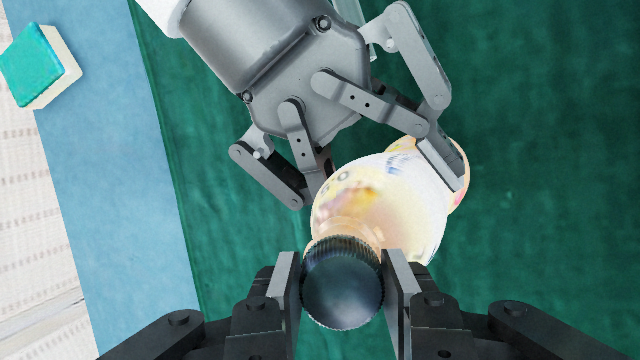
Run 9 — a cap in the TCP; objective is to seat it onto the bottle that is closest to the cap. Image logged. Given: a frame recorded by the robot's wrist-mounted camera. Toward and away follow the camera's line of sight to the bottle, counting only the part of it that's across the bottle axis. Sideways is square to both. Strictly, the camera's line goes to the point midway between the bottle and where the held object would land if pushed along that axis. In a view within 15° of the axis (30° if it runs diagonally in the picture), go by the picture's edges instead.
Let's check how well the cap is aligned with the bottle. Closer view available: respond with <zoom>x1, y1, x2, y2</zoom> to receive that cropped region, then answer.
<zoom>290, 190, 440, 340</zoom>
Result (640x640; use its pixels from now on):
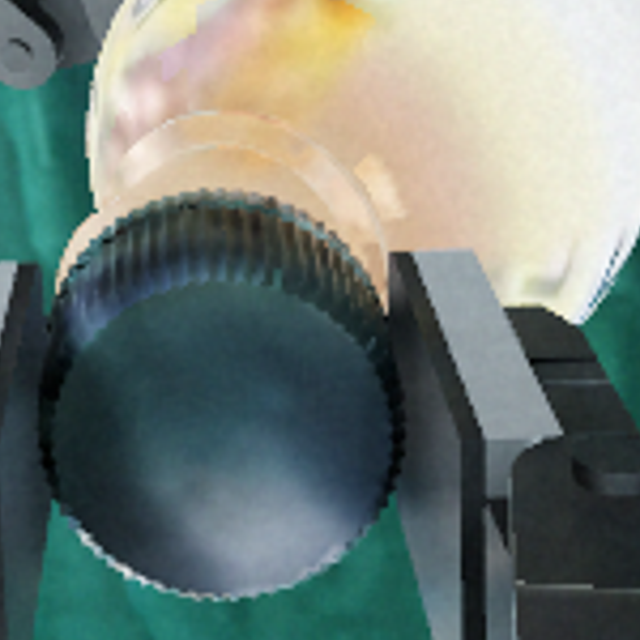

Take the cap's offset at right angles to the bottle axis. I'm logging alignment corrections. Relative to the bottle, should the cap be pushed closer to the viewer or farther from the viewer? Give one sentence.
It should be pushed farther from the viewer.

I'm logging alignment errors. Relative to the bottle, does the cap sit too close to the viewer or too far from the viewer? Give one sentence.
It sits too close to the viewer.

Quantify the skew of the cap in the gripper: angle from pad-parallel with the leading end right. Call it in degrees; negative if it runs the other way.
0

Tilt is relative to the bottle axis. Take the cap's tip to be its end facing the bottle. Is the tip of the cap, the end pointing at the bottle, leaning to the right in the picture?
No

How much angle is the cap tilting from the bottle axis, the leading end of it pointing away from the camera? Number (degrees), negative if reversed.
17
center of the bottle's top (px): (174, 321)
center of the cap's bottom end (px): (216, 351)
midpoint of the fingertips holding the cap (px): (220, 397)
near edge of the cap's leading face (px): (324, 221)
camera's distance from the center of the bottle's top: 17.7 cm
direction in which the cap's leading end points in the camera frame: [0.02, -0.20, 0.98]
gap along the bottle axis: 8.8 mm
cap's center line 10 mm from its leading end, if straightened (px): (170, 400)
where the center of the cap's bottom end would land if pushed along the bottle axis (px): (252, 313)
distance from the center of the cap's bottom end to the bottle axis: 8.0 mm
